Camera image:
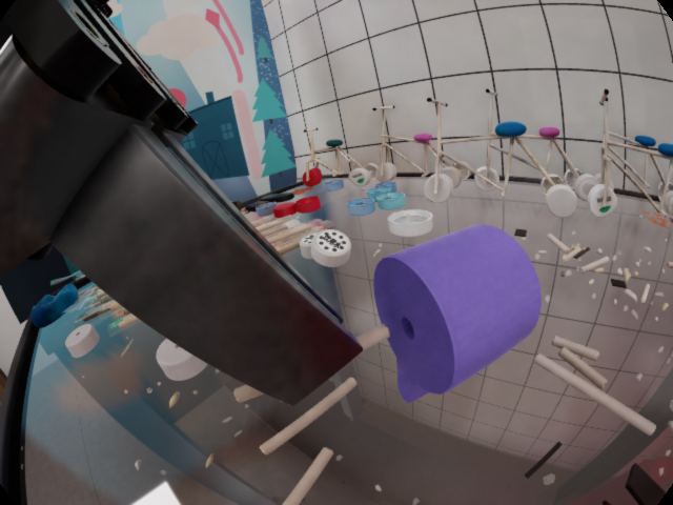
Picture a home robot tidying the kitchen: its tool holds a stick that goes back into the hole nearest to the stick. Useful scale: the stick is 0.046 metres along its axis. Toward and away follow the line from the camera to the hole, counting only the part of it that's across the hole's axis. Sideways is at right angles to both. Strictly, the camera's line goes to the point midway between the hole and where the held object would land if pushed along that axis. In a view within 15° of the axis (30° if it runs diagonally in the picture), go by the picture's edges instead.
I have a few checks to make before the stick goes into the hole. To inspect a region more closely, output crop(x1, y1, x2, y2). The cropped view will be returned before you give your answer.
crop(340, 260, 450, 370)
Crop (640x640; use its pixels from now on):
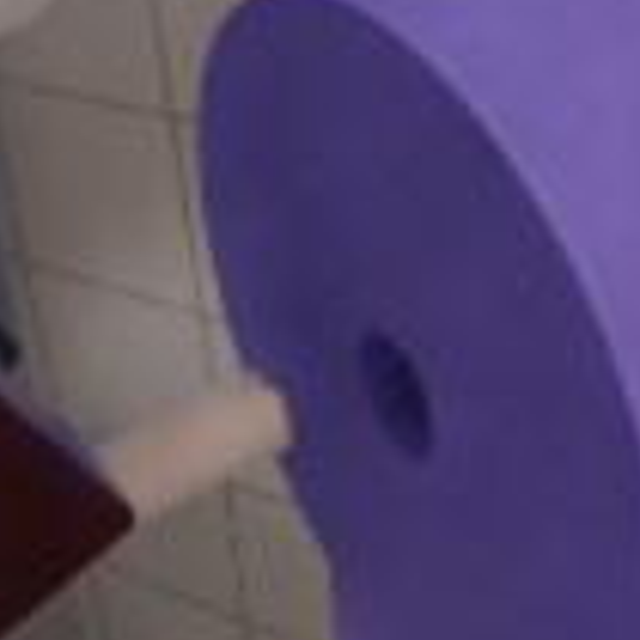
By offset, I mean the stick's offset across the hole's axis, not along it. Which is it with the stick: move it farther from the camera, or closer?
Move it closer to the camera, 1.9 mm.
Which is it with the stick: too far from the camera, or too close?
Too far from the camera, 1.9 mm.
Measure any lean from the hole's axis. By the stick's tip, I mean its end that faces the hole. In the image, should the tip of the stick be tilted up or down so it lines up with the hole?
down
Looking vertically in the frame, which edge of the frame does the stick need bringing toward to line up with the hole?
The bottom edge
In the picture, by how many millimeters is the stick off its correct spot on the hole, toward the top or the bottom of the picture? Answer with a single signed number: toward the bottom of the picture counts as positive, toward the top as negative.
-1.9 mm
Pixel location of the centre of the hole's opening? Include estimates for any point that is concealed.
(394, 395)
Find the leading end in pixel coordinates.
(276, 406)
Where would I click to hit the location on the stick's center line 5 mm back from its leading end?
(186, 452)
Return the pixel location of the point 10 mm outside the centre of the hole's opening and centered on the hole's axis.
(212, 476)
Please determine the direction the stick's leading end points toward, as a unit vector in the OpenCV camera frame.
[0.90, -0.38, 0.21]
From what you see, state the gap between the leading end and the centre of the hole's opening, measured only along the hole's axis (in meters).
0.0051 m
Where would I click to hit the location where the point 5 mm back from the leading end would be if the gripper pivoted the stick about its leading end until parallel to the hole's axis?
(184, 445)
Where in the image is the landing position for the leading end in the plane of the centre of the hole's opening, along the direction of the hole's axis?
(366, 367)
